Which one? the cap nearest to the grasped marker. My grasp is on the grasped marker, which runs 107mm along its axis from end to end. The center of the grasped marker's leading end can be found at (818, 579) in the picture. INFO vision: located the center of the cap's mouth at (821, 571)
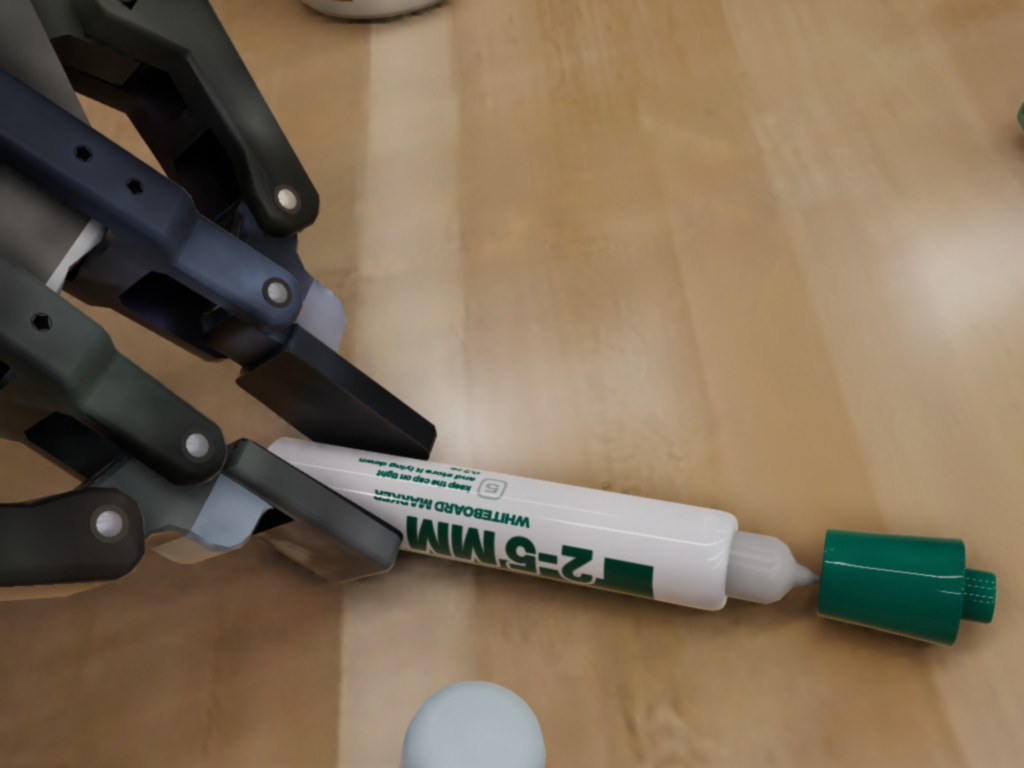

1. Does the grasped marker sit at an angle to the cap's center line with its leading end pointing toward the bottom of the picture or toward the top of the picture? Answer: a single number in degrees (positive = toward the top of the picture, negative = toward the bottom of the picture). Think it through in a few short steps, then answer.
Leading end at (818, 579)
50 mm back along its center line: (541, 528)
If it were straight, that would be at (540, 534)
The difference has a component of 6.4 px toward the top of the picture
At about 5.41 px/mm, that's 6.4 / 5.41 = 1.2 mm
Its tail end leans asin(1.2 / 50) = 1° that way, so its leading end points toward the bottom of the picture
=> -1
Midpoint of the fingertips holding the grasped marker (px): (387, 507)
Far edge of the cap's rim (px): (821, 571)
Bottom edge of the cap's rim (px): (817, 611)
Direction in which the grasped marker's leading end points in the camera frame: [0.94, 0.13, -0.31]

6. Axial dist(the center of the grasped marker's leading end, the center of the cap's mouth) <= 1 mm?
Yes
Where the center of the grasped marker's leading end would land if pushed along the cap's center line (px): (820, 579)
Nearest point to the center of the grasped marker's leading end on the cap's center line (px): (819, 571)
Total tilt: 1°
